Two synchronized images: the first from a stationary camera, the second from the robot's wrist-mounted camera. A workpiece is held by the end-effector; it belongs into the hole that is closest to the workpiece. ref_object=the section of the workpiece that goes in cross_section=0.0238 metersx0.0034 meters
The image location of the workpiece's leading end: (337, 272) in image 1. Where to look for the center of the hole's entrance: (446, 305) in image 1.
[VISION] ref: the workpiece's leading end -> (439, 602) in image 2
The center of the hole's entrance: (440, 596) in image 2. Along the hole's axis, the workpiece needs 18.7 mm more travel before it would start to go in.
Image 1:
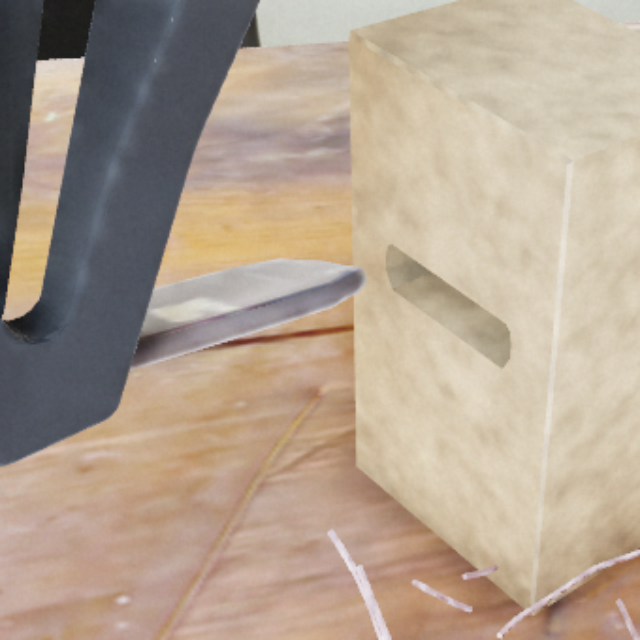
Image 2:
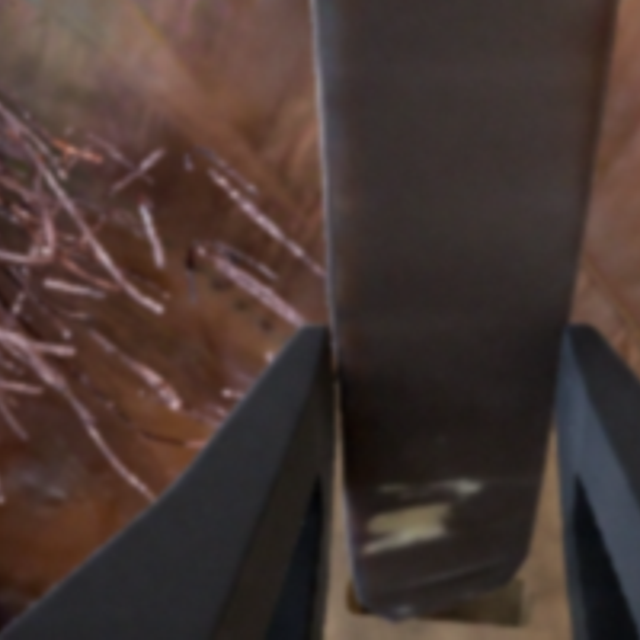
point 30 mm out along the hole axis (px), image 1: (271, 382)
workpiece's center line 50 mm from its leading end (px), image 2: (447, 365)
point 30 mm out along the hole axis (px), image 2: (445, 467)
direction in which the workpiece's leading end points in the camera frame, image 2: [-0.01, 0.74, 0.67]
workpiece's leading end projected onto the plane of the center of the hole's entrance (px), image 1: (446, 228)
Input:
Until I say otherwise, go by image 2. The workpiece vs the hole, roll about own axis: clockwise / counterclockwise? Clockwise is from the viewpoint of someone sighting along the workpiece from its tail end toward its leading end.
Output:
counterclockwise
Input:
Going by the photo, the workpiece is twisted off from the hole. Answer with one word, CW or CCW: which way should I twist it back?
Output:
CW
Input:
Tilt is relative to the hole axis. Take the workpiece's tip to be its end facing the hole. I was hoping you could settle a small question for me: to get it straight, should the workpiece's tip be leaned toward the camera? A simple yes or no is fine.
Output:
Yes
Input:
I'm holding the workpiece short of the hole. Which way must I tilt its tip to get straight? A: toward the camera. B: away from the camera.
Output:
A
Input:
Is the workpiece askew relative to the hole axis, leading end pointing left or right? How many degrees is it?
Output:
0°
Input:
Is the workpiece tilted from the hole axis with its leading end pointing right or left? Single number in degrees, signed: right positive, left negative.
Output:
0
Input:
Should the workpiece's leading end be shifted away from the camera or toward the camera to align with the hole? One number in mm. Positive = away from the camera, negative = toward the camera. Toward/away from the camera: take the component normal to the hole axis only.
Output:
+12.9
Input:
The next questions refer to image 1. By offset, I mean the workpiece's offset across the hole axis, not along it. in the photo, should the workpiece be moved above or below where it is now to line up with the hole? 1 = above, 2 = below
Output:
2
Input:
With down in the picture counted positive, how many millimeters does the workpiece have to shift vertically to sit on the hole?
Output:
10.0 mm
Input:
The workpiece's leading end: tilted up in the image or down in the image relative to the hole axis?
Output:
down
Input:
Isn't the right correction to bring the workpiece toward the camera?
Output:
No
